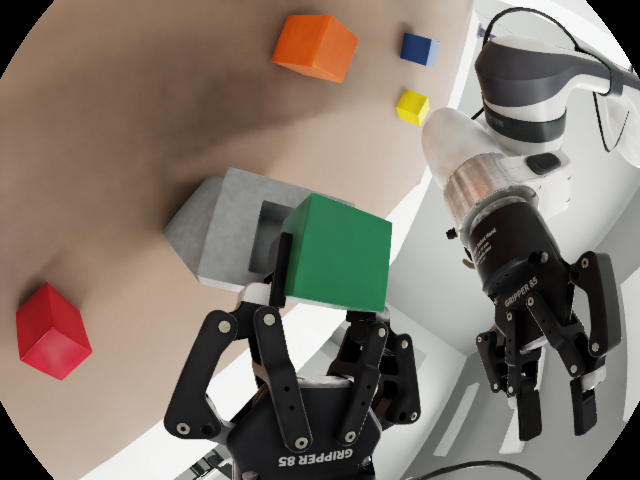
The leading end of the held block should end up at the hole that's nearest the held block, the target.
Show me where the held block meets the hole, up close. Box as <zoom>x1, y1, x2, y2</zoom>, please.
<zoom>180, 150, 400, 370</zoom>
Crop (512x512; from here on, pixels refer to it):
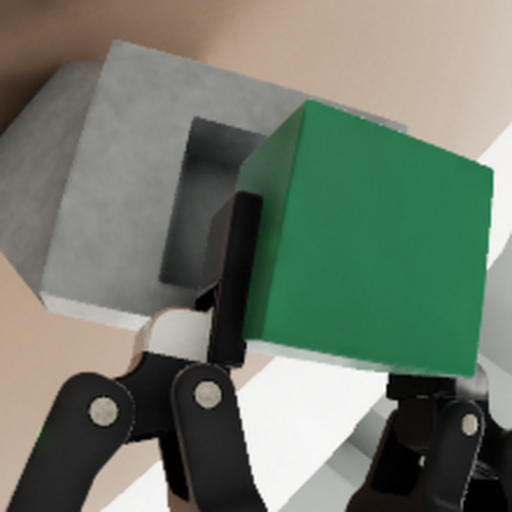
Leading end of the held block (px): (305, 270)
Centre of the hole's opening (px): (261, 214)
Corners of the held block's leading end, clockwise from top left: (240, 164), (392, 211), (368, 371), (202, 339)
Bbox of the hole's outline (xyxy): [158, 115, 349, 316]
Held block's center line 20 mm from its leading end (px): (336, 261)
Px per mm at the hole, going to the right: 3.4
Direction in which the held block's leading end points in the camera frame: [-0.41, 0.21, 0.89]
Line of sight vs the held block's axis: 23 deg
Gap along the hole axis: 5.6 mm
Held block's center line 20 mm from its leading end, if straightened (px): (334, 252)
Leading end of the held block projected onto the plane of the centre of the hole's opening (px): (298, 275)
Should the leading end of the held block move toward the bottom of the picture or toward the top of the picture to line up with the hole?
Up
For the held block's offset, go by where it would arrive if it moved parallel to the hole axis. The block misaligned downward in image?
Yes
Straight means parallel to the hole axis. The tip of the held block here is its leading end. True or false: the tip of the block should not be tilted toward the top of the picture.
True
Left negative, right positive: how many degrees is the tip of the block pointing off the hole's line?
-2°
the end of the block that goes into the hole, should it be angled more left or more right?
right
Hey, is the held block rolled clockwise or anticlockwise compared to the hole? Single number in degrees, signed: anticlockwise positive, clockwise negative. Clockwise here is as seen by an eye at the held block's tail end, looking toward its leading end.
-2
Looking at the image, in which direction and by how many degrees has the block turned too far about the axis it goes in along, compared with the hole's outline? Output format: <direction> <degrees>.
clockwise 2
